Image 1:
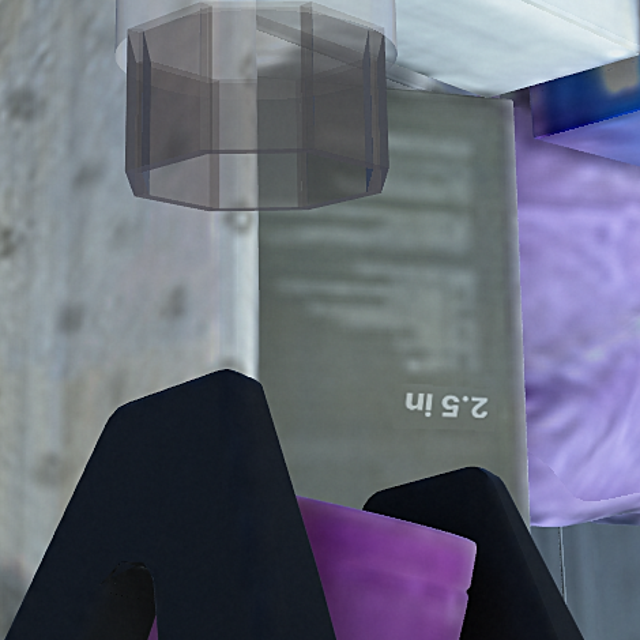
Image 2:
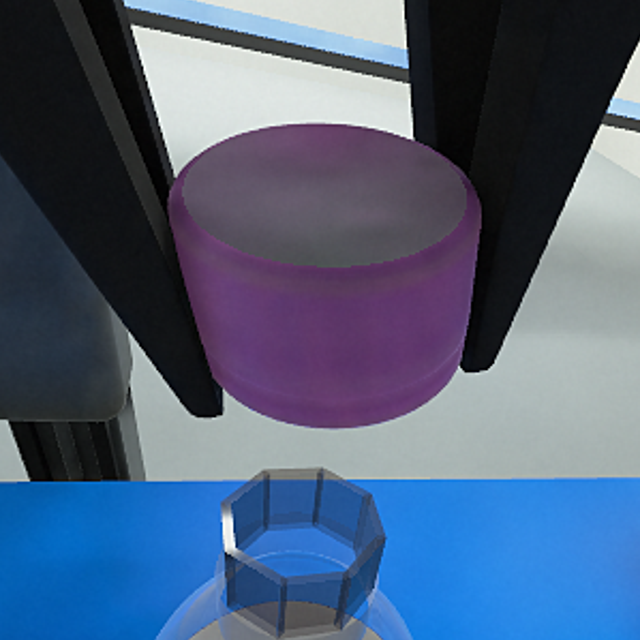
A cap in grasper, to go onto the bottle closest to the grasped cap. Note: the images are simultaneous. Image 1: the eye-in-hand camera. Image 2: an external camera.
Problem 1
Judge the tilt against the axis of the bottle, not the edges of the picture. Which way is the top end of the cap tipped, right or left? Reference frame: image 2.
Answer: It's tipped left.
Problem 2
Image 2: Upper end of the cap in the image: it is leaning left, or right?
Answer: left
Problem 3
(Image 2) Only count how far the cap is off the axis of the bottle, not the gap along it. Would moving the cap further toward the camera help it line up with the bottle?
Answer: Yes
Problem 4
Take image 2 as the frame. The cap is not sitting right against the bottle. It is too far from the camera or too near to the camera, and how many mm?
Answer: Too far from the camera, by 3.3 mm.
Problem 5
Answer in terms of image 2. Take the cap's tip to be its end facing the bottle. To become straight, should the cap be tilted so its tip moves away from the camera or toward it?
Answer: It should be tilted so its tip moves toward the camera.
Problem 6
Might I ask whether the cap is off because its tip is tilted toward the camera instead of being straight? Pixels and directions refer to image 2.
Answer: No
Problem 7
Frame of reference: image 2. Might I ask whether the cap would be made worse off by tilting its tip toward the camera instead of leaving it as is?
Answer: No
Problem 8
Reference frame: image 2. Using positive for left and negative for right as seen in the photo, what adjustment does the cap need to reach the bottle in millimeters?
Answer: +1.5 mm
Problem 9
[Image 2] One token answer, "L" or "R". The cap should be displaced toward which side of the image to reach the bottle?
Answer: L
